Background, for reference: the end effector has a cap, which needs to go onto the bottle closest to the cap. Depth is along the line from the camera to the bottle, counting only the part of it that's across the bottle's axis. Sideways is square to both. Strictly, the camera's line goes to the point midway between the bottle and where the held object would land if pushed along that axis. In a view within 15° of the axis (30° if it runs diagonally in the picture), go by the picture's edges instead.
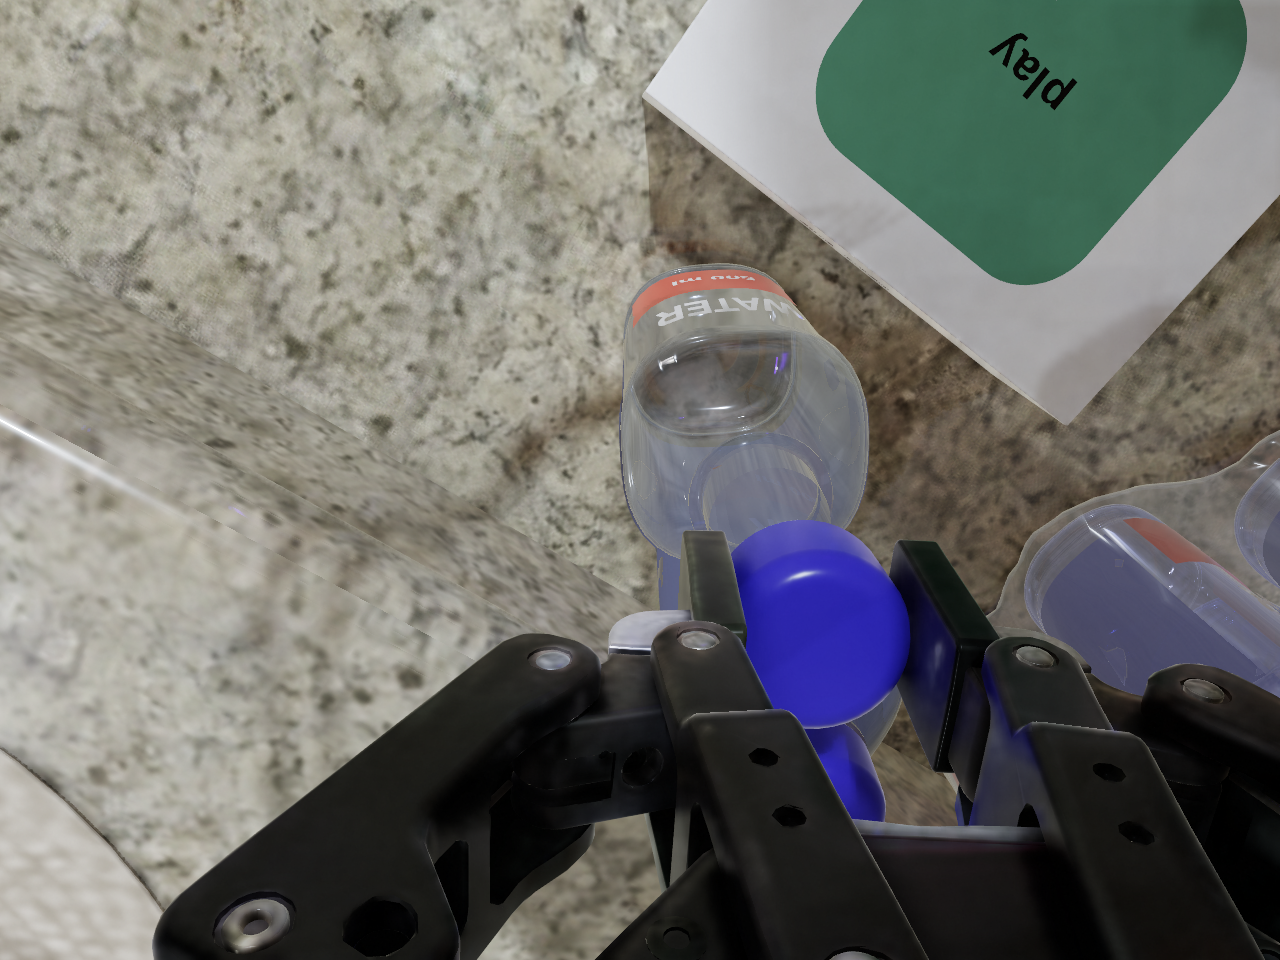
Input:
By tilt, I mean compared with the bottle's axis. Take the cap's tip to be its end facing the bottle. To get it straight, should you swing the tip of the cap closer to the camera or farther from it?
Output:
closer
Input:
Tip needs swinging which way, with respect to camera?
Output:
Toward the camera.
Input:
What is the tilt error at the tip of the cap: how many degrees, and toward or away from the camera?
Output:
6° away from the camera
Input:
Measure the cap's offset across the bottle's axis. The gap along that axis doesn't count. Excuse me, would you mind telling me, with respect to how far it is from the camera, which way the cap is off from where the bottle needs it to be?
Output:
Too far from the camera
